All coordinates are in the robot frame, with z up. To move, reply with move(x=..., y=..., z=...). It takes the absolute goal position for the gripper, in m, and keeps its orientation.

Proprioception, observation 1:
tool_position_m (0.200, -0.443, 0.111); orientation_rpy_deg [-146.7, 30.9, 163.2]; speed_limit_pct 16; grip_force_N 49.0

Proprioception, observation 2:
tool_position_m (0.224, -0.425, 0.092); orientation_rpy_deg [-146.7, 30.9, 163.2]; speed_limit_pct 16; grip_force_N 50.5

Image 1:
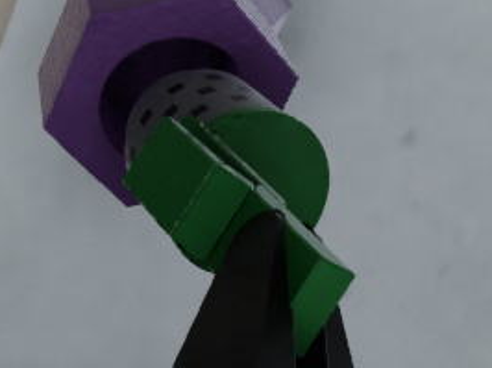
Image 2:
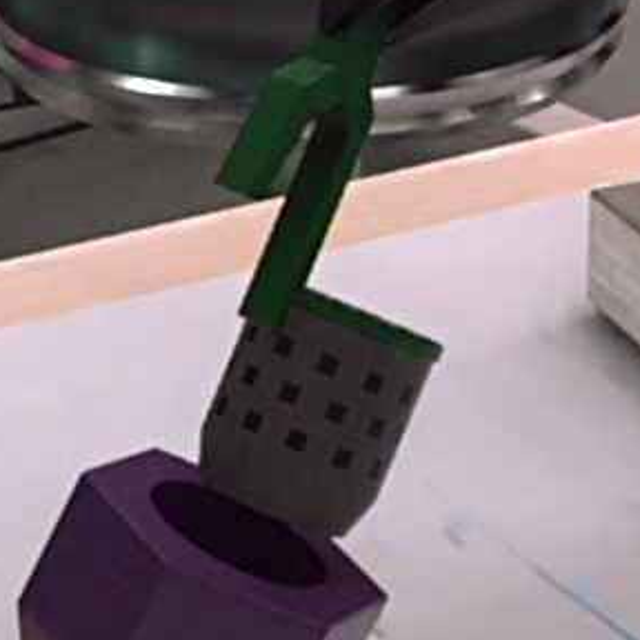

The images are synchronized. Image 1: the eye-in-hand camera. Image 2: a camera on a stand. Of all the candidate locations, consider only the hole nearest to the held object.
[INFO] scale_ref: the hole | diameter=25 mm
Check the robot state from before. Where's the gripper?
(0.224, -0.425, 0.092)
